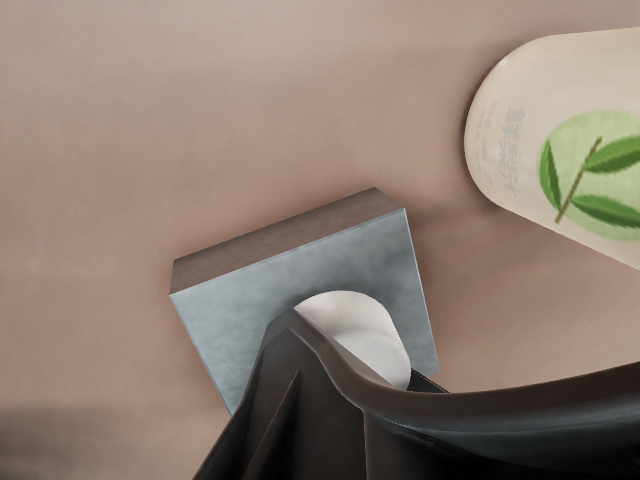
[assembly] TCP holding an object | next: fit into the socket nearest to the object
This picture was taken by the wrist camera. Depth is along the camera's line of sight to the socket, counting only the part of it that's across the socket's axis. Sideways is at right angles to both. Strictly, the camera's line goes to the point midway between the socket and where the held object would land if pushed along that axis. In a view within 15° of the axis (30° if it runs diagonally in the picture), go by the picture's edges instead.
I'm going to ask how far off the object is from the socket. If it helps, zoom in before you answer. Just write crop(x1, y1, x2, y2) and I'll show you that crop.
crop(210, 190, 460, 440)
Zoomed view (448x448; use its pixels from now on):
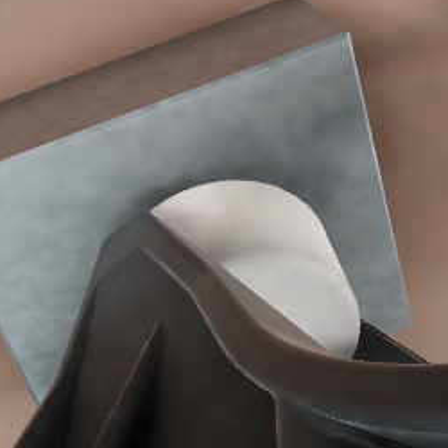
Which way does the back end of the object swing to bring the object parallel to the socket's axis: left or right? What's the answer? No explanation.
Right
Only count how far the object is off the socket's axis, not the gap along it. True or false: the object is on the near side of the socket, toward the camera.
True
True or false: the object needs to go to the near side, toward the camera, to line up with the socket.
False
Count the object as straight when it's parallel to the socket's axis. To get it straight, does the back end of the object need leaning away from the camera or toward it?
Toward the camera
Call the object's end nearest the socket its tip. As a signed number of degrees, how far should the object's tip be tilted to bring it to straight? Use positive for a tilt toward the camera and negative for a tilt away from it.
-4°
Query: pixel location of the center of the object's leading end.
[222, 269]
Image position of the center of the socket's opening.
[233, 277]
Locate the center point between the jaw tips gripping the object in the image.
[218, 267]
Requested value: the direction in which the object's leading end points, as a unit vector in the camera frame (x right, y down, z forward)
[-0.16, -0.46, 0.87]
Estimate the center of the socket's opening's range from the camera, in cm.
16.0 cm
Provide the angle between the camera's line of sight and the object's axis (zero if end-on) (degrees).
42
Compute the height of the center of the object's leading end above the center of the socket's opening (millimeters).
8.6
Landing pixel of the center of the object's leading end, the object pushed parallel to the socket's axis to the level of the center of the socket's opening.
[210, 244]
